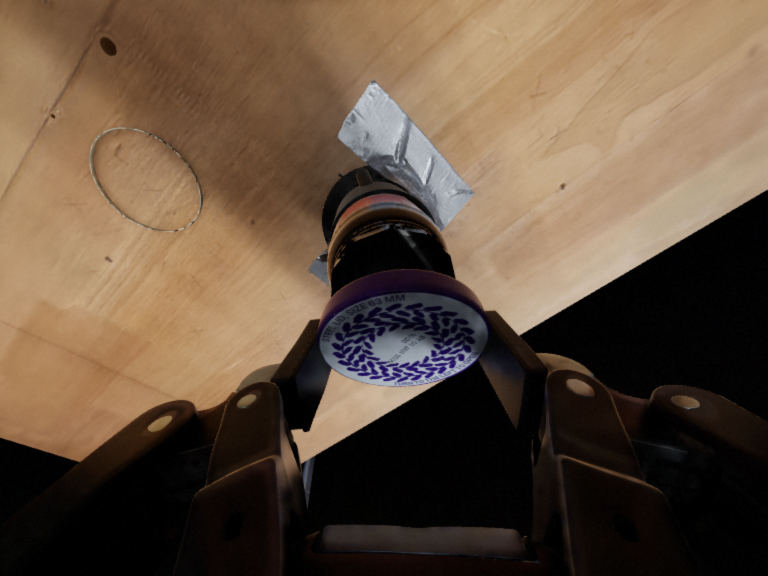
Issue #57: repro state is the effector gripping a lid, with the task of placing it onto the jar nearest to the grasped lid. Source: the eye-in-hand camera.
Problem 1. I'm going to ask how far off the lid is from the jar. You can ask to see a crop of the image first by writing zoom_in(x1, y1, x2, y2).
zoom_in(270, 150, 530, 410)
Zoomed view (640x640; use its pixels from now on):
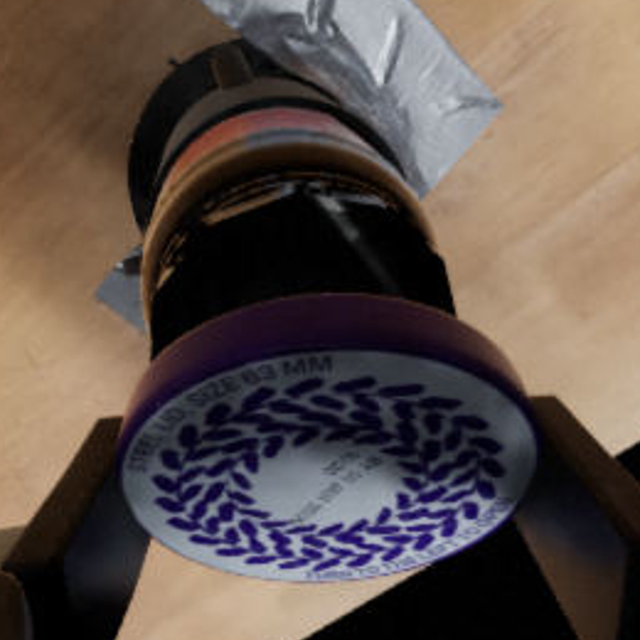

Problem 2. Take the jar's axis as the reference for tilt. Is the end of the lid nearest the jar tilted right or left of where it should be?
right

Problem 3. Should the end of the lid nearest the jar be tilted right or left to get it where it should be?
left

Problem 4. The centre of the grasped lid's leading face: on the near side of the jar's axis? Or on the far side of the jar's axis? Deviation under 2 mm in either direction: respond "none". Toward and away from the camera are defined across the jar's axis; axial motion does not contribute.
far side

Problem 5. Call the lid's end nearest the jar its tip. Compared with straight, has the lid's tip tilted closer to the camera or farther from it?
Closer to the camera.

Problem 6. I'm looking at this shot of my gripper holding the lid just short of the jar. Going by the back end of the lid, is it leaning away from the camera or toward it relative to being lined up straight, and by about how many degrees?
Away from the camera, 14°
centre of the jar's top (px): [306, 348]
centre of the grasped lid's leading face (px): [323, 441]
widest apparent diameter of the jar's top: 312 px
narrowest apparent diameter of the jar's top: 271 px
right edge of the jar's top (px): [459, 311]
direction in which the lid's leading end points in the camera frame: [-0.02, -0.69, 0.72]
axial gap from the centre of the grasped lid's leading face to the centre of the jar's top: 18.6 mm
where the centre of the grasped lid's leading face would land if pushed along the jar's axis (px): [309, 383]
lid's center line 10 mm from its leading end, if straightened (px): [332, 482]
